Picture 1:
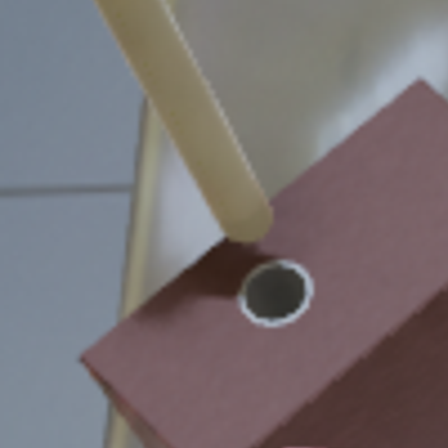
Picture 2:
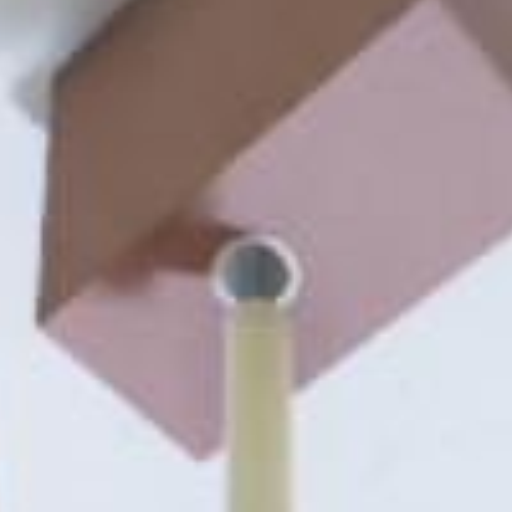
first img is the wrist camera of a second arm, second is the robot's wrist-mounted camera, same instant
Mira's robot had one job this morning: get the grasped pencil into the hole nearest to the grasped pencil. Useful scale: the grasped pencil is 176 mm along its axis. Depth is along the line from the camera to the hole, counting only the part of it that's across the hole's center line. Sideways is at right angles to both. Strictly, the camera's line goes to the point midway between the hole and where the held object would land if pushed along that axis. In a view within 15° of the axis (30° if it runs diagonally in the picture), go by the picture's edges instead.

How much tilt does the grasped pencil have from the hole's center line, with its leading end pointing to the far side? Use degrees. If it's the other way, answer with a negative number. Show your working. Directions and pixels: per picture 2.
Leading end at (257, 318)
20 mm back along its center line: (258, 432)
If it were straight, that would be at (256, 443)
The difference has a component of 10.1 px to the near side
At about 7.11 px/mm, that's 10.1 / 7.11 = 1.4 mm
Its back end leans asin(1.4 / 20) = 4° that way, so its leading end points to the far side
Answer: 4
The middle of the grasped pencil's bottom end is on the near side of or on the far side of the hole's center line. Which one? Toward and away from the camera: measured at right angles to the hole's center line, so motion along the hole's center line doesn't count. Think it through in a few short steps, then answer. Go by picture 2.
Picture 2: leading end at (257, 318), hole at (255, 275)
Picture 1: leading end at (250, 227), hole at (275, 293)
Let g be the gap along the axis, d the offset away from picture 2's camera, and s the offset to the right in picture 2
s ≈ 0.2 mm
In picture 2 it looks 4.5 mm out along the axis: 0.62 g + 0.78 d = 4.5
In picture 1 it looks 9.0 mm out along the axis: 0.6 g - 0.68 d - 0.42 s = 9.0
Solving: g = 11.4 mm, d = -3.3 mm
Answer: Near side
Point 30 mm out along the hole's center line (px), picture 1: (198, 171)
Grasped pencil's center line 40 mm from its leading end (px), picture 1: (146, 34)
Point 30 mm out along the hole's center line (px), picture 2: (254, 457)
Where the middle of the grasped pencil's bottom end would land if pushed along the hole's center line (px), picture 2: (257, 251)
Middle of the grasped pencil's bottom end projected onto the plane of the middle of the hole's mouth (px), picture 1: (279, 272)
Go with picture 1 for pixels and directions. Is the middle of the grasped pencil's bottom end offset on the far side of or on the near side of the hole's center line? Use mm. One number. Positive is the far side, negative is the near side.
2.7
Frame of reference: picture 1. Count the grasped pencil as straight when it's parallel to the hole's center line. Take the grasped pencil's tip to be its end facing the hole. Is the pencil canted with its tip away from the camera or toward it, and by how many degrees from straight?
Tip toward the camera, 3°
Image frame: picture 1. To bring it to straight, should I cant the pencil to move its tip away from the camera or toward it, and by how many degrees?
Tip away from the camera, 3°
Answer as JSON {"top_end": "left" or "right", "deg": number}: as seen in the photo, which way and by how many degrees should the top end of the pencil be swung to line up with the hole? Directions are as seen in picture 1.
{"top_end": "left", "deg": 3}
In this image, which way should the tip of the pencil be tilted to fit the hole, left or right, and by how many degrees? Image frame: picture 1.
Right, 3 degrees
